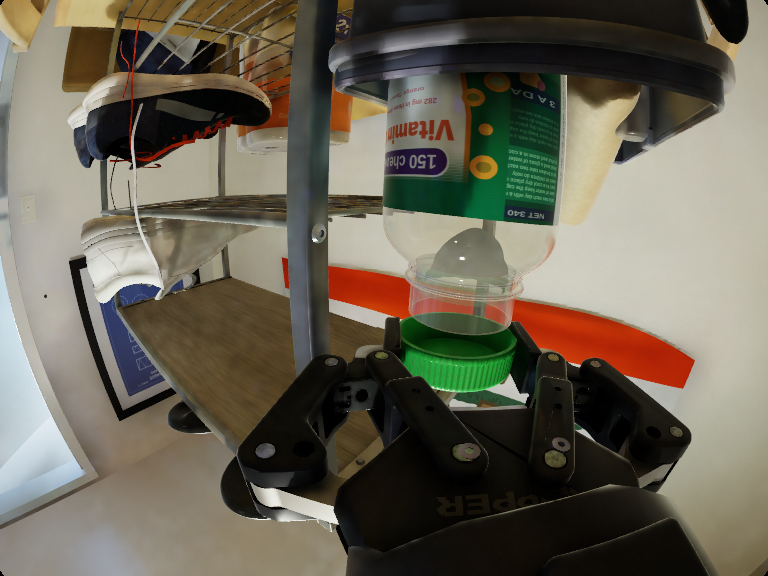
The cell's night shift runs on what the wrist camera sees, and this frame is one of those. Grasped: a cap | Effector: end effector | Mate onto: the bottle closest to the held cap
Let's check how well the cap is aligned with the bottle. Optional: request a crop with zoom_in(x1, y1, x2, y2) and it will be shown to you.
zoom_in(340, 240, 550, 450)
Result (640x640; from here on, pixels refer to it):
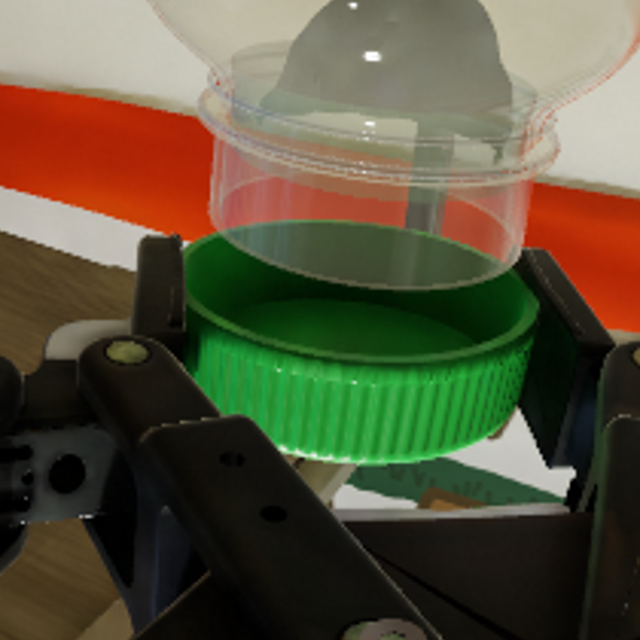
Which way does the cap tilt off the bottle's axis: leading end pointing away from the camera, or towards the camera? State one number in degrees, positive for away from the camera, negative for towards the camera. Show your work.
Leading end at [355, 278]
10 mm back along its center line: [348, 336]
If it were straight, that would be at [347, 334]
The difference has a component of 1.4 px towards the camera
At about 2.85 px/mm, that's 1.4 / 2.85 = 0.5 mm
Its back end leans asin(0.5 / 10) = 3° that way, so its leading end points away from the camera
=> 3
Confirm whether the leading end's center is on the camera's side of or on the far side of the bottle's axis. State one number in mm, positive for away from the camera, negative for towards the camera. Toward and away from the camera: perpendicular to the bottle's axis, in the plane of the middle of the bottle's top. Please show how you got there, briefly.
Leading end at [355, 278], bottle at [365, 223]
Gap along the axis ≈ 8.1 mm
Pushed straight on, it lands at [361, 231]
Its miss has a component of 8.7 px towards the camera
Scale that way ≈ 2.32 px/mm
Offset = 8.7 / 2.32 = 3.8 mm
=> -3.8
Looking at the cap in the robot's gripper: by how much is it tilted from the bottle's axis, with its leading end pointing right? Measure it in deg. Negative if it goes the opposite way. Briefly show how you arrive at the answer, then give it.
Leading end at [355, 278]
10 mm back along its center line: [348, 336]
If it were straight, that would be at [347, 334]
The difference has a component of 1.5 px right
At about 6.15 px/mm, that's 1.5 / 6.15 = 0.2 mm
Its back end leans asin(0.2 / 10) = 1° that way, so its leading end points left
=> -1
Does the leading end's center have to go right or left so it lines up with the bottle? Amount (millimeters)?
right, 0.5 mm
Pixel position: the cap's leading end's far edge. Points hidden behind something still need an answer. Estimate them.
[363, 221]
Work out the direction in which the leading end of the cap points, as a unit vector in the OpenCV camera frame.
[0.03, -0.97, -0.25]
